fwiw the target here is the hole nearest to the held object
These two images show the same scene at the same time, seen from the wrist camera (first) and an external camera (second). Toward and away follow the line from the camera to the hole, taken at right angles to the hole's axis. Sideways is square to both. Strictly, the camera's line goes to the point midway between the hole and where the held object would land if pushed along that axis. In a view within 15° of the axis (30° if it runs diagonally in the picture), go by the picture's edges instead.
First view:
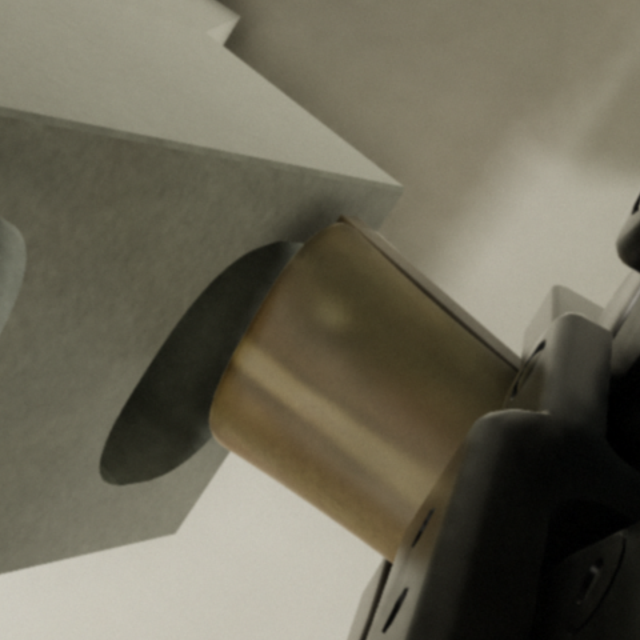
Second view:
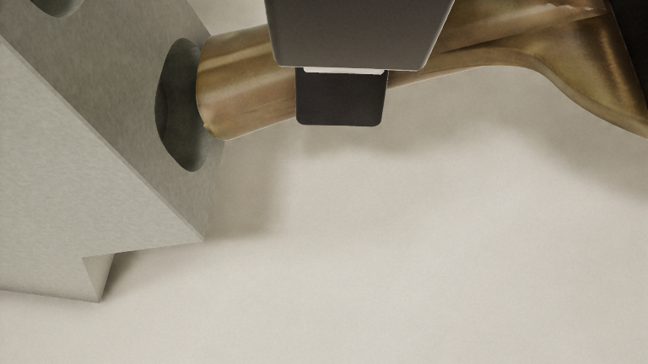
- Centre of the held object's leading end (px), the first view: [284, 325]
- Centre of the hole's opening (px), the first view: [211, 366]
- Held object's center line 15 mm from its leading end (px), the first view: [375, 396]
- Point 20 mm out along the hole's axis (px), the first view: [323, 474]
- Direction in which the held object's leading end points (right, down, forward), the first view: [-0.70, -0.50, 0.50]
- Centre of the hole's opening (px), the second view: [189, 103]
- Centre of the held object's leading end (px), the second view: [213, 88]
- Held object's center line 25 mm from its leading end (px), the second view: [295, 66]
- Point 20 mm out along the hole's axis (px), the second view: [255, 89]
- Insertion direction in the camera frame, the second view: [-0.93, 0.15, 0.34]
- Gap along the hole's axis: 3.2 mm
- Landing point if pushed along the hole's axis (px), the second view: [203, 90]
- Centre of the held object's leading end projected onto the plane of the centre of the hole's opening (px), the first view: [267, 309]

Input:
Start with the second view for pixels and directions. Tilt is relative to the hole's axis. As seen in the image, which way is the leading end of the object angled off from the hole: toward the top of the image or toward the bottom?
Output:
bottom

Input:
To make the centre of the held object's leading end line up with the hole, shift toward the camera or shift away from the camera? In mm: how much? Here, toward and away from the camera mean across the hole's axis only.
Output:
Toward, 9.6 mm

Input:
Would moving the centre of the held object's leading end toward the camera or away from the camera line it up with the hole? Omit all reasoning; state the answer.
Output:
Toward

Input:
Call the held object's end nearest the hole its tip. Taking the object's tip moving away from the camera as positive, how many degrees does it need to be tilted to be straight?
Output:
3°

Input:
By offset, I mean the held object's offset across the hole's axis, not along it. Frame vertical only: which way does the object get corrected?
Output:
Toward the bottom

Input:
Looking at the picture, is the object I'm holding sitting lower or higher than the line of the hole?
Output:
higher

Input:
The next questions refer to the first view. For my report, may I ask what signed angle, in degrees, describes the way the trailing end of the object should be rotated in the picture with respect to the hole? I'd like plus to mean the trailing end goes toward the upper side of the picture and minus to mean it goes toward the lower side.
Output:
-4°

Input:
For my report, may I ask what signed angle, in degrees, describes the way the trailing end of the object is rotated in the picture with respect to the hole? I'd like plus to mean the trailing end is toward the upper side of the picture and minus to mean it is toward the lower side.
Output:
+4°

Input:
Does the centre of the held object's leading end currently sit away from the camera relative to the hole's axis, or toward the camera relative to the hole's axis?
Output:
Away

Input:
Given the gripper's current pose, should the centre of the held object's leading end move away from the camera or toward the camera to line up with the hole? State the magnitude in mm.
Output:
Toward, 1.1 mm
